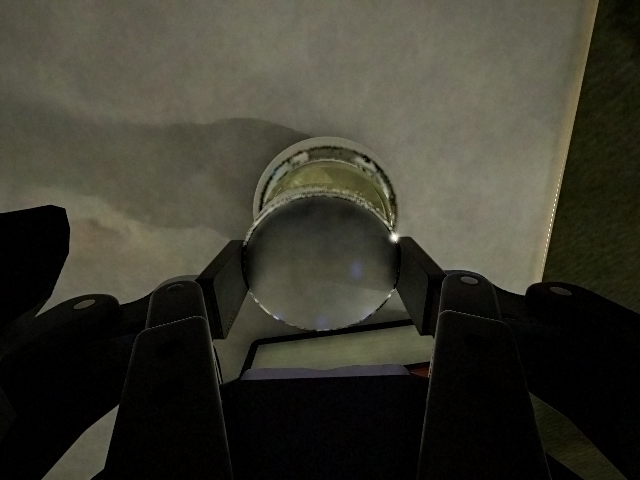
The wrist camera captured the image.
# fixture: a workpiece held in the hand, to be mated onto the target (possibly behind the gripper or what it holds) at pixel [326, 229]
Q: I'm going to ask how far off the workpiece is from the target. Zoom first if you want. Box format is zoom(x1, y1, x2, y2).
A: zoom(230, 120, 510, 400)
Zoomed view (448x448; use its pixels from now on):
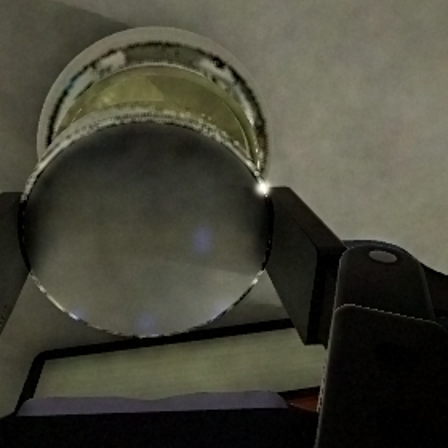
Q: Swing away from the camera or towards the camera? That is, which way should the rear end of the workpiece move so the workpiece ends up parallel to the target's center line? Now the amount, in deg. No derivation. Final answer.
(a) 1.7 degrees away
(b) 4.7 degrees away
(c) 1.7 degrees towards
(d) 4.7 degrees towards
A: d
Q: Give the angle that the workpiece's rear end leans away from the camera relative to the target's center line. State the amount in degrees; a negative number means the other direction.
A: 4.7
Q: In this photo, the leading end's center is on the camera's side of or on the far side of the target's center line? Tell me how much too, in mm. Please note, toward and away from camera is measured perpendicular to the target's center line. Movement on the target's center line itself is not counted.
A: 8.2 mm to the far side
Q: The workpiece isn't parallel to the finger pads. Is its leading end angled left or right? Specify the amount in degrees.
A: 0.2 degrees right
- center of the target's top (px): x=154, y=175
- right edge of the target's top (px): x=261, y=176
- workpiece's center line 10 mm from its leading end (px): x=146, y=234
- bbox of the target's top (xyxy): [48, 65, 260, 269]
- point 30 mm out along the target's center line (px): x=155, y=216
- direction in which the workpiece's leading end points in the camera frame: [0.00, -0.42, 0.91]
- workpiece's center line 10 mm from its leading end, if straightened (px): x=145, y=231
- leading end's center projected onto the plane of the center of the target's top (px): x=146, y=201
